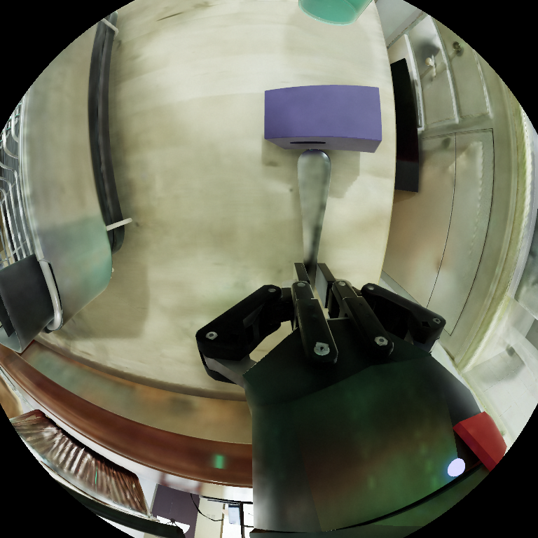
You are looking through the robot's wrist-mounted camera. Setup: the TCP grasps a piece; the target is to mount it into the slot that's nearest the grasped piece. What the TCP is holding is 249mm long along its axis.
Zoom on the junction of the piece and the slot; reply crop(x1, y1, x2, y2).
crop(240, 100, 410, 270)
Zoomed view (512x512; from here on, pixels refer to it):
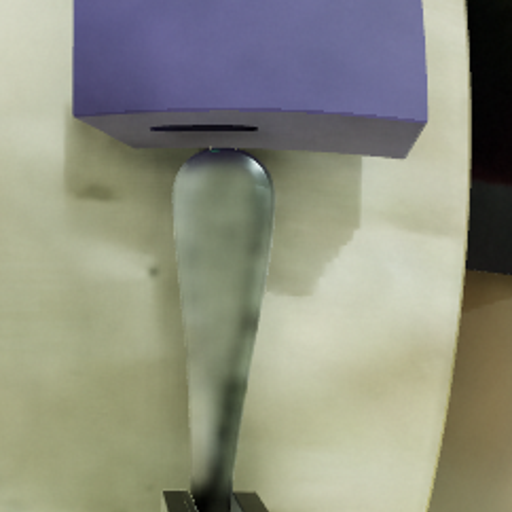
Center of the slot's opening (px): (203, 128)
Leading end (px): (223, 147)
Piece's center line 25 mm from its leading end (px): (222, 247)
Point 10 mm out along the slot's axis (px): (202, 168)
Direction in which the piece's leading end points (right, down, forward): [-0.01, -0.91, -0.41]
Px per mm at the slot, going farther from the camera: 0.9
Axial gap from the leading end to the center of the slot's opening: 0.0039 m
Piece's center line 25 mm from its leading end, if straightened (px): (222, 247)
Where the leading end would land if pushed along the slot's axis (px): (223, 132)
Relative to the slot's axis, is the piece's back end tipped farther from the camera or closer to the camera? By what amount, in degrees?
2° farther
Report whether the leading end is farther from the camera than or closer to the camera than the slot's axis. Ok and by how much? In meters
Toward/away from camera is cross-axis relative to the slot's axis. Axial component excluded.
Can't tell exactly from this view: somewhere between 0.0050 m closer and 0.0060 m farther. A closer look or another angle would help.
